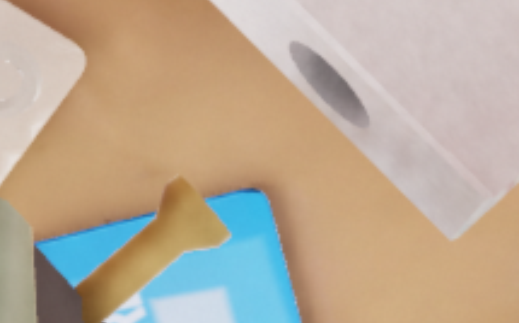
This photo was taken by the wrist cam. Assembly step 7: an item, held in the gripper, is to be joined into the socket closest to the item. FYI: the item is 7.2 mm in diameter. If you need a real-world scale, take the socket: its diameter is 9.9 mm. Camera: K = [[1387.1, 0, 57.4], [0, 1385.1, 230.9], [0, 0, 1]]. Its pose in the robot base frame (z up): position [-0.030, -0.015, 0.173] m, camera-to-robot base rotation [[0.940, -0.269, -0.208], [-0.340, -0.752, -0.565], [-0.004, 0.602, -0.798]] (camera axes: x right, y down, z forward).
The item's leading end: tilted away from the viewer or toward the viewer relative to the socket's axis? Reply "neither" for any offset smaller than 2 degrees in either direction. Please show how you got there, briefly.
If it were straight, the item would be seen about 82° from end-on
It's seen about 86° from end-on
Its tail end leans 86 - 82 = 4° away from the viewer, so its leading end points toward the viewer
So: Toward
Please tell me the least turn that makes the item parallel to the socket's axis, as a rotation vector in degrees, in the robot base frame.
[-1, 3, -1]
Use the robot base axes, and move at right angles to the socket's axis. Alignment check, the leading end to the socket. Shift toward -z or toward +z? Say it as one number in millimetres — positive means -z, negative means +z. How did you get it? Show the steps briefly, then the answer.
Move toward the bottom of the picture ≈ -0.5 mm, along [0.44, -0.75, 0.49]
Move away from the viewer ≈ -3.7 mm, along [-0.22, -0.62, -0.76]
z: -0.5 × 0.49 + -3.7 × -0.76 = 2.6 mm
So: -2.6
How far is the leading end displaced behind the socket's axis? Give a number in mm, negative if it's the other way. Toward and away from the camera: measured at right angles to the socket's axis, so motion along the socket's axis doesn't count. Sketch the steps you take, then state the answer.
Leading end at (204, 205), socket at (328, 85)
Gap along the axis ≈ 14.3 mm
Pushed straight in, it lands at (325, 96)
Its miss has a component of 10.7 px away from the viewer
Scale that way ≈ 2.91 px/mm
Offset = 10.7 / 2.91 = 3.7 mm
So: 3.7
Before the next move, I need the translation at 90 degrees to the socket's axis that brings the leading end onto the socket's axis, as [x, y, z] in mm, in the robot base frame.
[0.6, 2.7, 2.5]
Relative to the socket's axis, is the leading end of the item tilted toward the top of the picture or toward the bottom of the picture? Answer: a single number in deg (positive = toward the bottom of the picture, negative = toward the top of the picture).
1
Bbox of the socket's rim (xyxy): [288, 41, 370, 128]
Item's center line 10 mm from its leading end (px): (117, 279)
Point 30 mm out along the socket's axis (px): (67, 320)
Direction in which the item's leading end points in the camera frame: [0.76, -0.65, -0.02]
